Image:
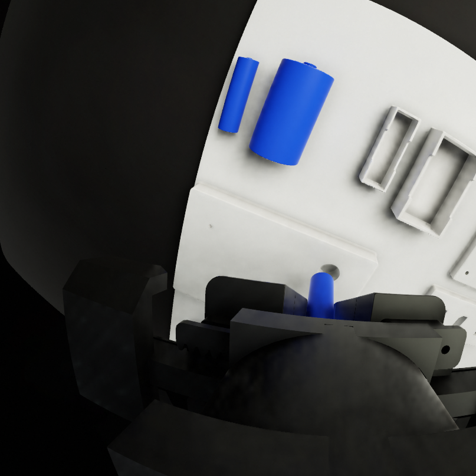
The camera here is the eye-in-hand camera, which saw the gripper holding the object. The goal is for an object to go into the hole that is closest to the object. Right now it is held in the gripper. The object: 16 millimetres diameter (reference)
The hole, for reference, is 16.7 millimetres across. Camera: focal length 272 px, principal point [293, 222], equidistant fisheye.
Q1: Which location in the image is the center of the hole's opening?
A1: [328, 273]

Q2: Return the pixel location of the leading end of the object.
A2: [321, 281]

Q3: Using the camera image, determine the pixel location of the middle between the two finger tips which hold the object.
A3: [321, 308]

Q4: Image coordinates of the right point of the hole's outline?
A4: [339, 273]

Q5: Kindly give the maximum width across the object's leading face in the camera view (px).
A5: 24 px

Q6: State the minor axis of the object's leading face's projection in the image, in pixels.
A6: 19 px

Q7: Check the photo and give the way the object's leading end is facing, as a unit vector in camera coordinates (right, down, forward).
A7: [0.12, -0.38, 0.92]

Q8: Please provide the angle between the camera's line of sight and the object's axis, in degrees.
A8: 35.0°

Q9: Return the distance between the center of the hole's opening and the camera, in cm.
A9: 20.9 cm

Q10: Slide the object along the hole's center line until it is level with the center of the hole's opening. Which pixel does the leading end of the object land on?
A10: [322, 263]

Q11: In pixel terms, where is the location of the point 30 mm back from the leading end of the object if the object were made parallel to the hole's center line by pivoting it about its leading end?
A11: [320, 312]

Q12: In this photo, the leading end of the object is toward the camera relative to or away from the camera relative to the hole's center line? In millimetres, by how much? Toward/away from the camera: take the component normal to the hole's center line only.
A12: toward, 8.6 mm

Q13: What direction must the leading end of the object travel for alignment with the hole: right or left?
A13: right

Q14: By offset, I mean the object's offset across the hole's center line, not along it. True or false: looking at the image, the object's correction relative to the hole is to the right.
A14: True

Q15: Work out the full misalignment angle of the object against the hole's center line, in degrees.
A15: 2.5°
